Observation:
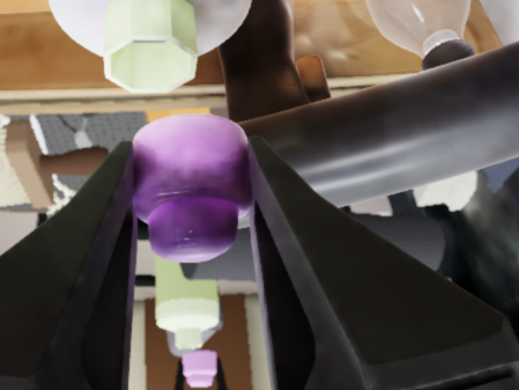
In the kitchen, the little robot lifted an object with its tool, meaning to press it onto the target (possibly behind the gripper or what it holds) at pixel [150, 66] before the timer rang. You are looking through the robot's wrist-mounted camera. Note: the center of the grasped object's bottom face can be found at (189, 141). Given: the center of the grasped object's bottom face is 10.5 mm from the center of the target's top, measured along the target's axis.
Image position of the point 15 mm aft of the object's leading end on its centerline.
(192, 199)
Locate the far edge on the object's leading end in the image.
(188, 167)
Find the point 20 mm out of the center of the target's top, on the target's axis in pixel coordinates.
(150, 143)
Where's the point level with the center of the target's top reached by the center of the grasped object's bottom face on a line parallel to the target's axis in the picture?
(187, 105)
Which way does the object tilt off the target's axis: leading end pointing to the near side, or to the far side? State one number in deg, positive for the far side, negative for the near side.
-1
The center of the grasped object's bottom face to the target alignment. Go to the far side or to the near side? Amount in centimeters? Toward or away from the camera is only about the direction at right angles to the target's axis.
Near side, 1.62 cm
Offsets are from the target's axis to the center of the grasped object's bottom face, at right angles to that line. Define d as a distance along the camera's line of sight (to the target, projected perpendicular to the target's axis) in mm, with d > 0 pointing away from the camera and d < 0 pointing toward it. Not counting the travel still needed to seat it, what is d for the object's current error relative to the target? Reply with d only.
16.2
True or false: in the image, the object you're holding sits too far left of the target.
False
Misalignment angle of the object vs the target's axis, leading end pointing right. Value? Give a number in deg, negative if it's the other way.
0
